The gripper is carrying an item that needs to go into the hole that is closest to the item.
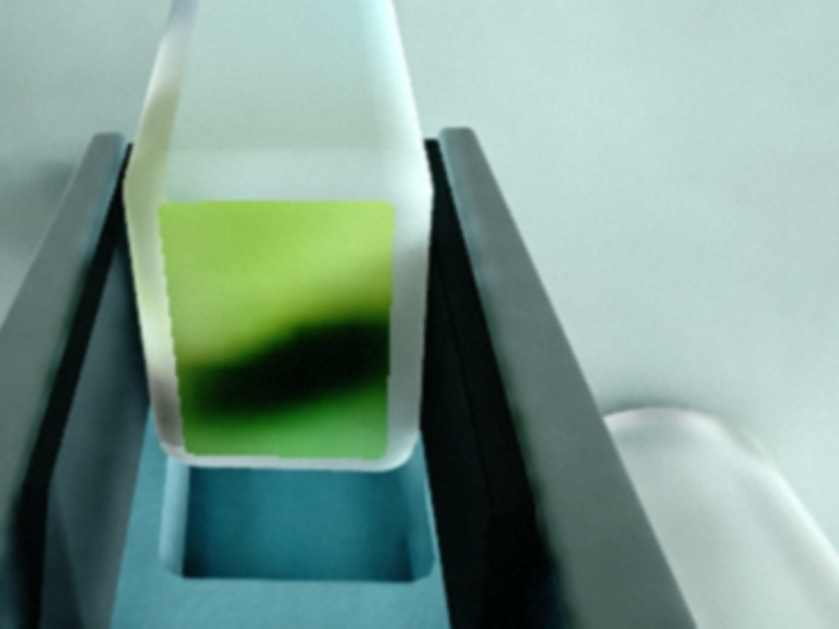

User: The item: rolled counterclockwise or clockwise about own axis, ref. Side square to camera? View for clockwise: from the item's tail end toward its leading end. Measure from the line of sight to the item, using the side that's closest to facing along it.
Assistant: Clockwise

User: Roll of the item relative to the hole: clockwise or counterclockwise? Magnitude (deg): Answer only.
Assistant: 1° clockwise

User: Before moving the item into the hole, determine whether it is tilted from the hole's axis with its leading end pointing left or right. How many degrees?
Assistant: 0°

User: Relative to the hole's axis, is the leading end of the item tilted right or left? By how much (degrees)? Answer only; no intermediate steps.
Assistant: 0°

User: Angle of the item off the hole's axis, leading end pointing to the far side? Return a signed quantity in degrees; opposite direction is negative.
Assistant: -3

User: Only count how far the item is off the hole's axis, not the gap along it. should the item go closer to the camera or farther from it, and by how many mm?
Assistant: farther from the camera, 1.9 mm

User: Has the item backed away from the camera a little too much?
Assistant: No
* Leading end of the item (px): (286, 303)
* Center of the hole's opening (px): (289, 377)
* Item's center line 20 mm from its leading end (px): (282, 188)
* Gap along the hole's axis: 17.6 mm
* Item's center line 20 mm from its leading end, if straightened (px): (282, 194)
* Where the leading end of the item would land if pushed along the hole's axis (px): (289, 387)
